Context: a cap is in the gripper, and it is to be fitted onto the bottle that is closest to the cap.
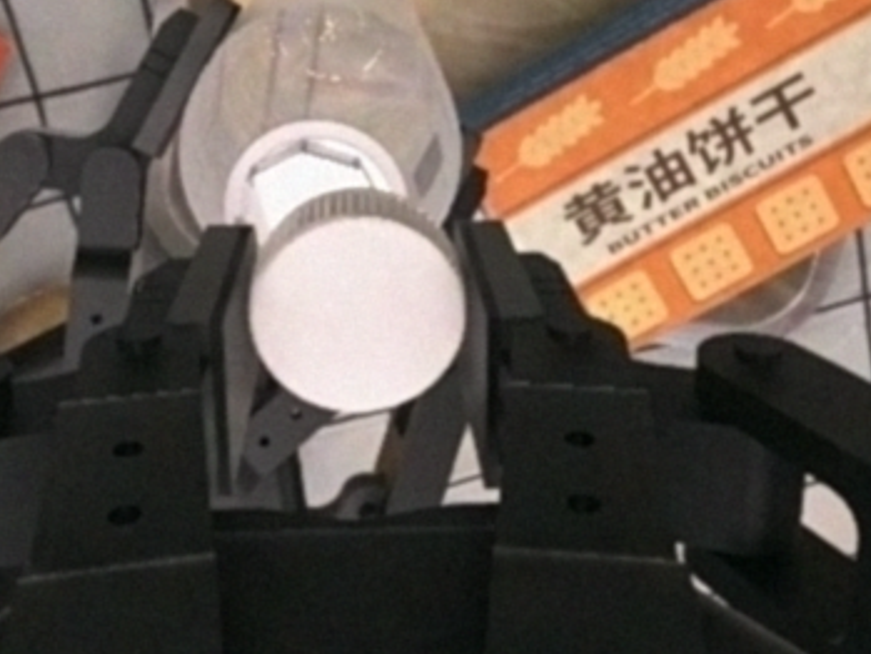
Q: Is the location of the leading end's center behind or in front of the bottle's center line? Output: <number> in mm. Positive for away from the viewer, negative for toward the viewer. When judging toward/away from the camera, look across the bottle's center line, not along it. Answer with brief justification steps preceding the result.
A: Leading end at x=357, y=282, bottle at x=308, y=230
Gap along the axis ≈ 13.6 mm
Pushed straight on, it lands at x=356, y=248
Its miss has a component of 17.0 px away from the viewer
Scale that way ≈ 6.07 px/mm
Offset = 17.0 / 6.07 = 2.8 mm
=> 2.8
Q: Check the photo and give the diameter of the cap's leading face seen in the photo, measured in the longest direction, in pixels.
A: 203 px
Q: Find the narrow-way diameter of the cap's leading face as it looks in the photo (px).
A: 188 px
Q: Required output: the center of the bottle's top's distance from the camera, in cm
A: 17.1 cm
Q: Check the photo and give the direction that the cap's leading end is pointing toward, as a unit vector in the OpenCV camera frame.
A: [-0.03, -0.26, 0.96]
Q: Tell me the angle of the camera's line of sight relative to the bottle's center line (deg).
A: 20°
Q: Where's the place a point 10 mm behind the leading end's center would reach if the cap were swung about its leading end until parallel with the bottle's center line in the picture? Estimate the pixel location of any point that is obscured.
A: x=358, y=310
